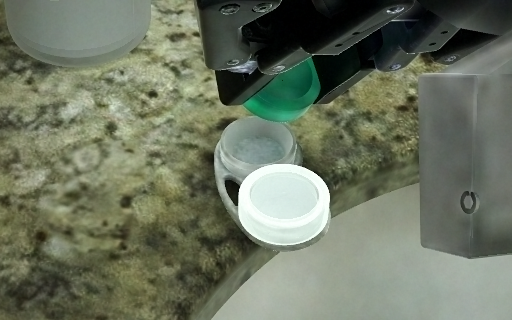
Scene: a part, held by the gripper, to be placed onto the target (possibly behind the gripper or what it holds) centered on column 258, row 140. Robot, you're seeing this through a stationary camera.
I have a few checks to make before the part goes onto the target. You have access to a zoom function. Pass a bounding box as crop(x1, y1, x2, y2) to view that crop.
crop(150, 10, 330, 190)
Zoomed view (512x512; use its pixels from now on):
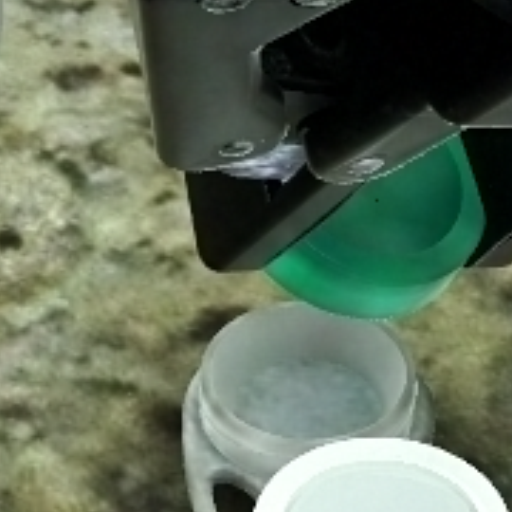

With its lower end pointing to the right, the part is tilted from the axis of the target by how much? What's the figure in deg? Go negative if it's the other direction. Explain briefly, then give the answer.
Lower end at (343, 211)
10 mm back along its center line: (374, 166)
If it were straight, that would be at (345, 147)
The difference has a component of 29.9 px to the right
At about 8.41 px/mm, that's 29.9 / 8.41 = 3.6 mm
Its top leans asin(3.6 / 10) = 21° that way, so its lower end points to the left
Answer: -21

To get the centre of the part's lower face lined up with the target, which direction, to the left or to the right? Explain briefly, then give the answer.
Lower end at (343, 211), target at (307, 370)
Gap along the axis ≈ 24.0 mm
Pushed straight on, it lands at (338, 357)
Its miss has a component of 30.6 px to the right
Scale that way ≈ 8.02 px/mm
Offset = 30.6 / 8.02 = 3.8 mm
Answer: left

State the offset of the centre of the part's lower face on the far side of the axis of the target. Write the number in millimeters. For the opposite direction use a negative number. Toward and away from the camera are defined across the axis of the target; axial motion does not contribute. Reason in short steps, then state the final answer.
Lower end at (343, 211), target at (307, 370)
Gap along the axis ≈ 24.0 mm
Pushed straight on, it lands at (338, 357)
Its miss has a component of 13.4 px further from the camera
Scale that way ≈ 5.41 px/mm
Offset = 13.4 / 5.41 = 2.5 mm
Answer: 2.5

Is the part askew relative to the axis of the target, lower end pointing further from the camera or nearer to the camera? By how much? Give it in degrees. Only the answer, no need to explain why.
further, 15°

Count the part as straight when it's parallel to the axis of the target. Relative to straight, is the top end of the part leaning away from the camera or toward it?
It leans 15 degrees toward the camera.
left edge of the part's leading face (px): (224, 181)
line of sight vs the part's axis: 40°
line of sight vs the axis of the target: 47°
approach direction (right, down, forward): [-0.02, 0.73, 0.69]
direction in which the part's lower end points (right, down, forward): [-0.37, 0.48, 0.80]
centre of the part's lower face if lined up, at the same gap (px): (311, 223)
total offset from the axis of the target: 4.5 mm
